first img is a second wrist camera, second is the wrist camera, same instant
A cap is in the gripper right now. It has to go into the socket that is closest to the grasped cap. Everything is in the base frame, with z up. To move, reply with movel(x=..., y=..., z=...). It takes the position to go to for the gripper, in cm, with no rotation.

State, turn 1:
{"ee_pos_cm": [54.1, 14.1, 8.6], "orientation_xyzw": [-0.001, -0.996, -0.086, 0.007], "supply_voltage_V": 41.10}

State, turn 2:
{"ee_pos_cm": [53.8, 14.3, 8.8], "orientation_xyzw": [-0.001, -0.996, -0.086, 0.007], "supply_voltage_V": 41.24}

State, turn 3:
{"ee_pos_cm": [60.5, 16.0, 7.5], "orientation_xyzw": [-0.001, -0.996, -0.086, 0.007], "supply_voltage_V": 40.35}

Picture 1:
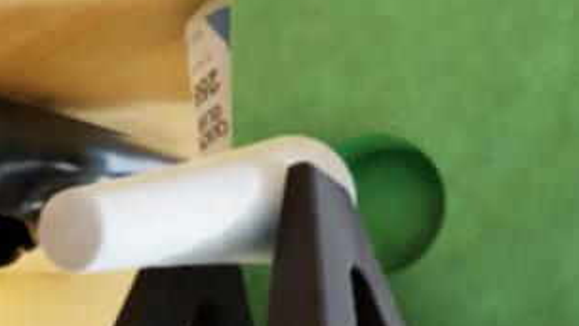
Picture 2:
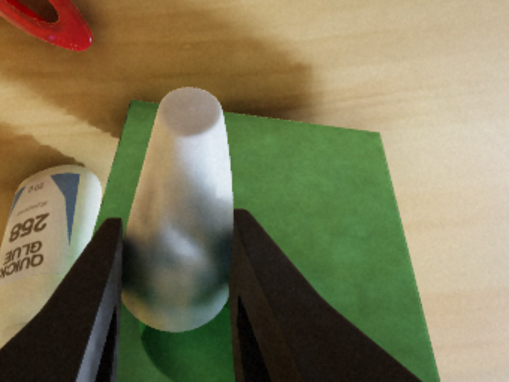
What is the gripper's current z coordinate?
7.5 cm
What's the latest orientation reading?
[-0.001, -0.996, -0.086, 0.007]
